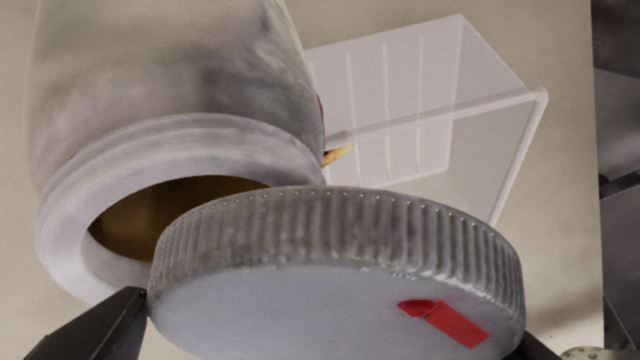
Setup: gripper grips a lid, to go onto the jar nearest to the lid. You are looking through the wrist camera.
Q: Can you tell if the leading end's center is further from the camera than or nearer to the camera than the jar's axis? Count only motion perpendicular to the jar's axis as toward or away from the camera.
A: Nearer

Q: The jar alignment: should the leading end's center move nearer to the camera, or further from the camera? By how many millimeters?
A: Further, 3.7 mm

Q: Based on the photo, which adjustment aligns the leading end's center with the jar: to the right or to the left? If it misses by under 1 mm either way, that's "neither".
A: Left

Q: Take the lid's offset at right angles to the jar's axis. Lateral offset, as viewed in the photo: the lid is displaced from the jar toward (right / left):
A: Right

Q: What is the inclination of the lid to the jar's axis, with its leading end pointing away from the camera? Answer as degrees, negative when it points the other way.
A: -6

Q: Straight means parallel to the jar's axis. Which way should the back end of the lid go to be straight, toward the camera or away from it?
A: Toward the camera, by 6°.
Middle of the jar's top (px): x=193, y=248
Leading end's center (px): x=335, y=276
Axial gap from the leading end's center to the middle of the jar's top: 12.2 mm
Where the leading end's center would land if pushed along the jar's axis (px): x=316, y=209
